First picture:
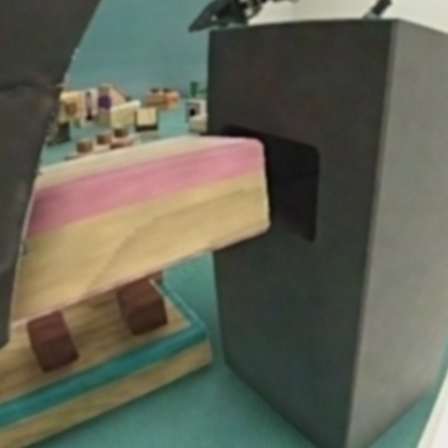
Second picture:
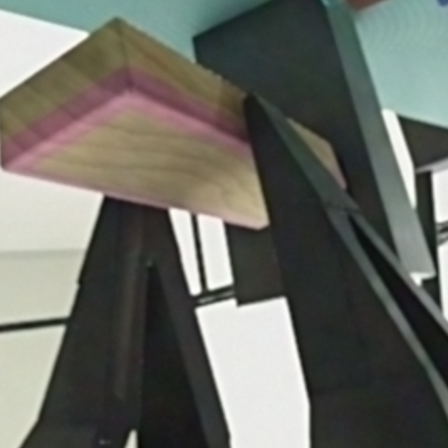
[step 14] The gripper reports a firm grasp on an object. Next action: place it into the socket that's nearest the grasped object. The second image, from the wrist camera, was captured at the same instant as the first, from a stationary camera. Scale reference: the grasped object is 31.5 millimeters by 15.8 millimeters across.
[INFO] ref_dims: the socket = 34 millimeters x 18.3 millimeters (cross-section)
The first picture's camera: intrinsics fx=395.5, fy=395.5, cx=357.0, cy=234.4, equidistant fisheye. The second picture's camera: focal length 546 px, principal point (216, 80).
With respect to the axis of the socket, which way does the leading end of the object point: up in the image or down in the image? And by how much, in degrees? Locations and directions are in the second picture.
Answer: Down, 1°
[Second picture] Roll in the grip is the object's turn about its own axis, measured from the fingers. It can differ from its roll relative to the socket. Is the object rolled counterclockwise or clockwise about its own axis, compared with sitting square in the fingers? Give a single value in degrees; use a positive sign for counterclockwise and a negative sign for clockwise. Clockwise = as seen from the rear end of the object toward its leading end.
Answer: 7
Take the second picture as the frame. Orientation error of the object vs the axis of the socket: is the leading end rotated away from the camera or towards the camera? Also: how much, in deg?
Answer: Towards, 1°
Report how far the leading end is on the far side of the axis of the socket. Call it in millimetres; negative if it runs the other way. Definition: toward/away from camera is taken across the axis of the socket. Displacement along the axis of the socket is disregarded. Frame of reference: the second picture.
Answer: -2.2
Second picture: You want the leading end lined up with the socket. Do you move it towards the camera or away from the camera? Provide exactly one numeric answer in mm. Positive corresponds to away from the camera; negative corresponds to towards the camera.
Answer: 2.2
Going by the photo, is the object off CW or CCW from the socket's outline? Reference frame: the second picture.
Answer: It's off 7° CCW.
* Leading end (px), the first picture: (222, 176)
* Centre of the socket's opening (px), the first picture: (261, 175)
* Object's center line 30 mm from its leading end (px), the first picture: (74, 217)
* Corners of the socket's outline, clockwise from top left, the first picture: (221, 121), (320, 148), (315, 245), (222, 195)
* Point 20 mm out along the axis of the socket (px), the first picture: (173, 195)
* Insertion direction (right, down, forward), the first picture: [0.66, -0.26, 0.71]
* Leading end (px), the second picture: (292, 185)
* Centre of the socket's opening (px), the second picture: (297, 188)
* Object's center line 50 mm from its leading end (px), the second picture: (202, 151)
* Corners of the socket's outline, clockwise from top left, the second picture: (246, 175), (339, 145), (355, 202), (256, 229)
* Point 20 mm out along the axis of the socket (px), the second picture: (269, 179)
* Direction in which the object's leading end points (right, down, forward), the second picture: [0.53, 0.31, 0.79]
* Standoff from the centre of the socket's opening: 8.3 mm
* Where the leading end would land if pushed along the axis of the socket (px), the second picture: (303, 189)
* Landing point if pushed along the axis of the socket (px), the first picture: (256, 169)
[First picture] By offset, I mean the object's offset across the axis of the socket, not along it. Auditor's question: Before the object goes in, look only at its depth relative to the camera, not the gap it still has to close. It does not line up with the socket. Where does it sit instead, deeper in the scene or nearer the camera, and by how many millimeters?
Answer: Deeper in the scene, 1.6 mm
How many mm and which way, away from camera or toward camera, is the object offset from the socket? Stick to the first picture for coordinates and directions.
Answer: 1.6 mm away from the camera.
